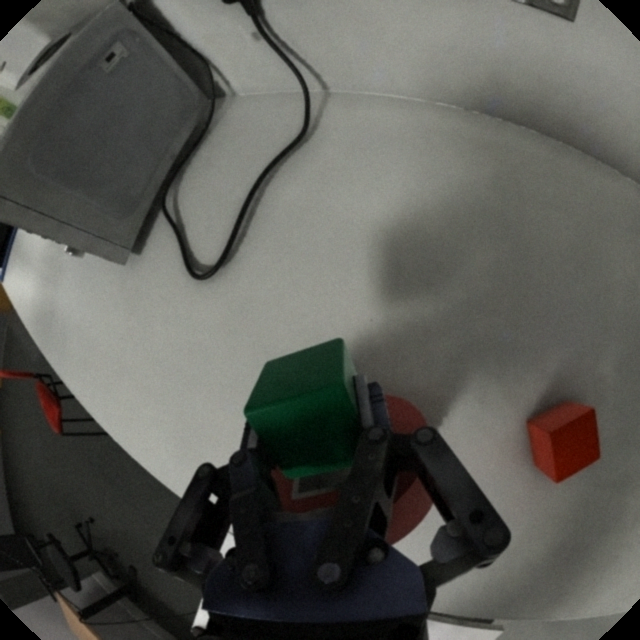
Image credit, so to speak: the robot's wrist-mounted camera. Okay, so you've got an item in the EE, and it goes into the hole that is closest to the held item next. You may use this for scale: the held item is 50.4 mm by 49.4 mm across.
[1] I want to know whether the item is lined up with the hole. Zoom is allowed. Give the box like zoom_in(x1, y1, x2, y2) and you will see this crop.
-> zoom_in(230, 290, 460, 520)
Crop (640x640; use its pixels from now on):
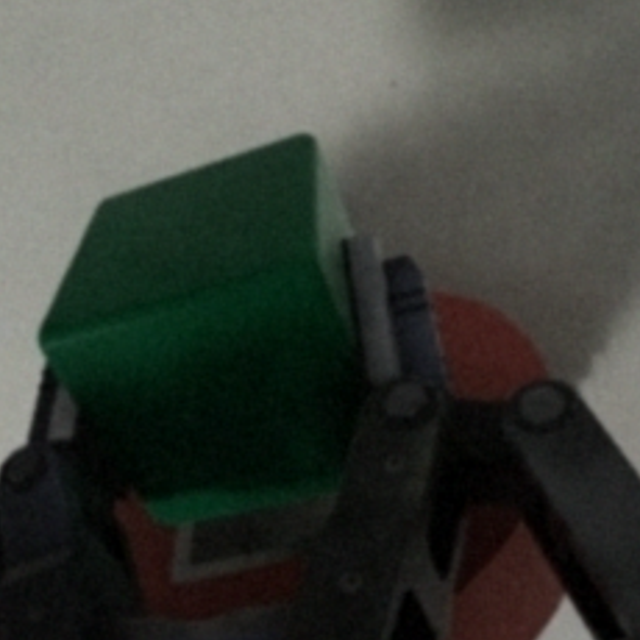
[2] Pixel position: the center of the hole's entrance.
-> (301, 451)
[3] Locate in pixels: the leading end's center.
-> (282, 419)
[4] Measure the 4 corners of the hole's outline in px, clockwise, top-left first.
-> (211, 406), (398, 344), (420, 506), (187, 566)
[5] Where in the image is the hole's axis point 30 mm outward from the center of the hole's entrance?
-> (240, 358)
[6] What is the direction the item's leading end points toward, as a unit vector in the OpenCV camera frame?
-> [0.37, 0.88, 0.29]
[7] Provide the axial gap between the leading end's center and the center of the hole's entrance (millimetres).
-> 13.8
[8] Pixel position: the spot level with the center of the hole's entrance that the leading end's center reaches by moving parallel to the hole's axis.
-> (309, 460)
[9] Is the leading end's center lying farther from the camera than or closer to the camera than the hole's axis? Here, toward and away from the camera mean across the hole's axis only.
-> closer
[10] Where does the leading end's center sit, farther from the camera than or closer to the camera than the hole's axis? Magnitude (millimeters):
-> 3.8 mm closer
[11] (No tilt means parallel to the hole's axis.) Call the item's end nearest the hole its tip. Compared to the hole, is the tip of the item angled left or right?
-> Left.
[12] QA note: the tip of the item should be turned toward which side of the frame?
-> Right
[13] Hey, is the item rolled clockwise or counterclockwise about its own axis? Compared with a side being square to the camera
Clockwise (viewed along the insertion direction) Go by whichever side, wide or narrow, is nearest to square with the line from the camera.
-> clockwise
